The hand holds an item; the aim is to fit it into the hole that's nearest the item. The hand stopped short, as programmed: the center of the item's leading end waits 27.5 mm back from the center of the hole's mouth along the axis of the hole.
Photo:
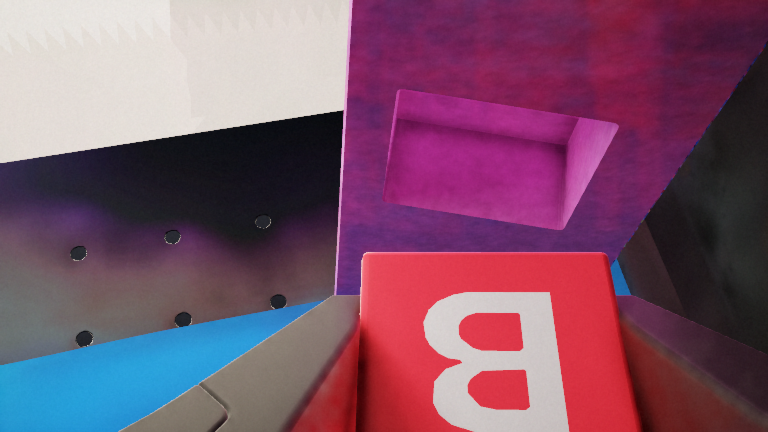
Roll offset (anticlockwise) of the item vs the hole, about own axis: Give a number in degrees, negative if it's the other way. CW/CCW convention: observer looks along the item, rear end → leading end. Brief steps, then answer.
Across its leading end, its midline runs from x=365, y=317 to x=587, y=318
Matched to the hole, that would run from x=365, y=311 to x=585, y=324
So it's rolled about 6° anticlockwise
So: 6

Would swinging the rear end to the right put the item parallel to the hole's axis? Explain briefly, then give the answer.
Leading end at x=476, y=317
10 mm back along its center line: x=481, y=383
If it were straight, that would be at x=469, y=389
The difference has a component of 10.8 px to the right
At about 7.89 px/mm, that's 10.8 / 7.89 = 1.4 mm
Its rear end leans asin(1.4 / 10) = 8° that way, so its leading end points to the left
So: No

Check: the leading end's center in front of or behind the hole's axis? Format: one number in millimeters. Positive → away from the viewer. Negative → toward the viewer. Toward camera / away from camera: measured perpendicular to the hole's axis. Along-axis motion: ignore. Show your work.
Leading end at x=476, y=317, hole at x=488, y=166
Gap along the axis ≈ 27.5 mm
Pushed straight in, it lands at x=492, y=150
Its miss has a component of 16.7 px toward the viewer
Scale that way ≈ 3.7 px/mm
Offset = 16.7 / 3.7 = 4.5 mm
So: -4.5

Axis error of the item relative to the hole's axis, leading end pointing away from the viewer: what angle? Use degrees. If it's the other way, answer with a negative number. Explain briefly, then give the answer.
If it were straight, the item would be seen about 66° from end-on
It's seen about 56° from end-on
Its rear end leans 66 - 56 = 10° toward the viewer, so its leading end points away from the viewer
So: 10

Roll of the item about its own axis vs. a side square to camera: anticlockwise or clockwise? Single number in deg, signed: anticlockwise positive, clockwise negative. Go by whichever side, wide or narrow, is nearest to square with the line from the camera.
-6

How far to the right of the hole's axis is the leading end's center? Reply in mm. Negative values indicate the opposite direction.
0.4

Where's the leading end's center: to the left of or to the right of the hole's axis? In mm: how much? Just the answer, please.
Right, 0.4 mm
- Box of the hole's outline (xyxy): [381, 87, 620, 230]
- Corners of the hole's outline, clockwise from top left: x=397, y=87, x=620, y=123, x=562, y=230, x=381, y=201
